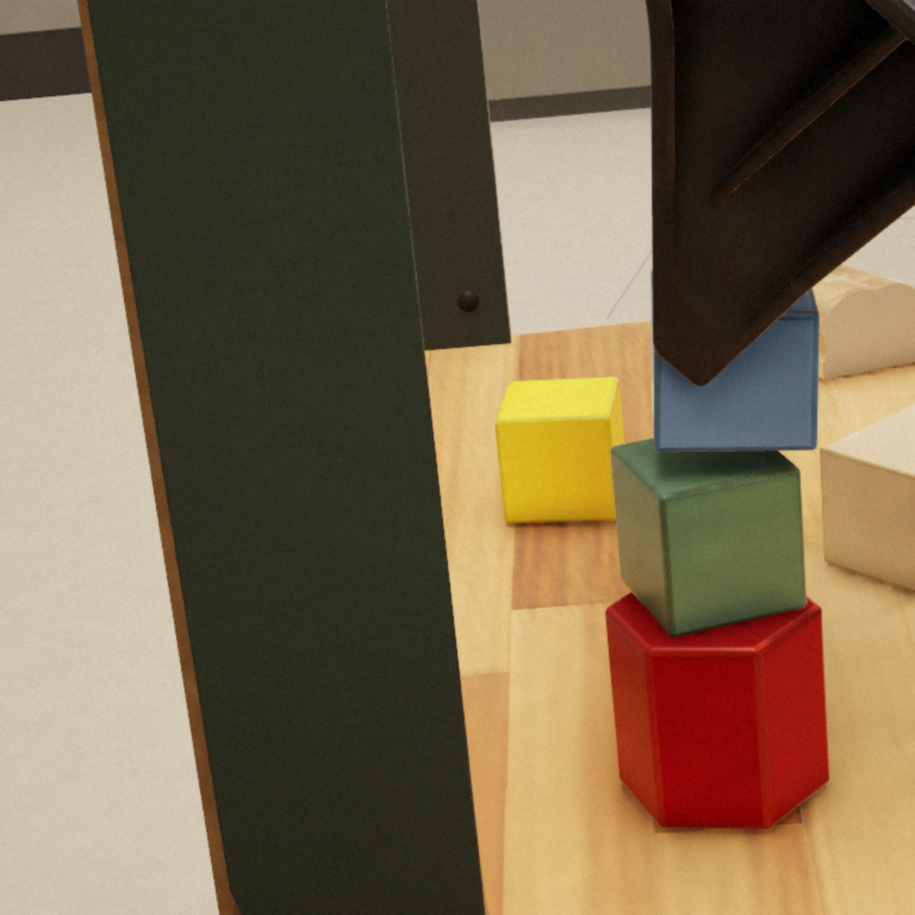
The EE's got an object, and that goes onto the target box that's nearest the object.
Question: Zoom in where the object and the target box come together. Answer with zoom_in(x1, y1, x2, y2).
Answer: zoom_in(505, 250, 915, 660)
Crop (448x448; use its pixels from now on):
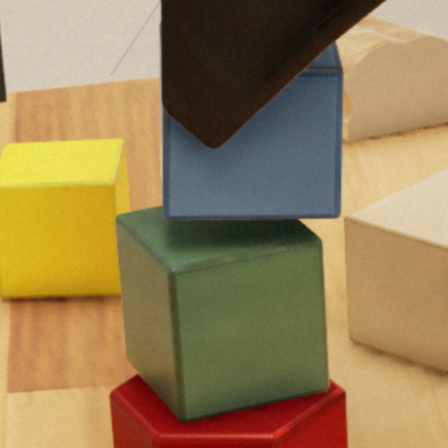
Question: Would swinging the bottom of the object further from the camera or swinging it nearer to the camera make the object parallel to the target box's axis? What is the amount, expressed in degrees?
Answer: 0°
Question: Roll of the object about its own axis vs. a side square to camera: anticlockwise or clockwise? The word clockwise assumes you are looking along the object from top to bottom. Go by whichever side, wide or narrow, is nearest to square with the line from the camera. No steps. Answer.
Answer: anticlockwise
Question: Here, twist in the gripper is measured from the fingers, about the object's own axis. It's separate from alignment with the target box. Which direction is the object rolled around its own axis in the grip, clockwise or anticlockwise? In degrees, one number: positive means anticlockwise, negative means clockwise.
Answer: 1
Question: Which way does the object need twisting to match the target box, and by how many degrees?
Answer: Counterclockwise, 19°
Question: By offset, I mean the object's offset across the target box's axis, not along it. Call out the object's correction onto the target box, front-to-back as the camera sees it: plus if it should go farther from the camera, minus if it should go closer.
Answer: -2.0 mm
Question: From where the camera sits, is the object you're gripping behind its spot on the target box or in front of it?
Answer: Behind
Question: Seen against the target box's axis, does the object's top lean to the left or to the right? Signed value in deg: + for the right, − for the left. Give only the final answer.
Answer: 4
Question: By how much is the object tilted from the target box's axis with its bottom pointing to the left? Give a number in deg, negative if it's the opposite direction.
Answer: 4
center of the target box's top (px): [216, 225]
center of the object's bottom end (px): [247, 190]
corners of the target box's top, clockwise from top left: [111, 213], [260, 182], [325, 237], [168, 270]
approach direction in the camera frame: [0.10, 0.92, 0.38]
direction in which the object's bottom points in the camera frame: [0.04, 0.92, 0.39]
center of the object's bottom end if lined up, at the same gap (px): [214, 196]
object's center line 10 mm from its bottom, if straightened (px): [244, 137]
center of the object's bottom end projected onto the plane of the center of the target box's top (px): [249, 218]
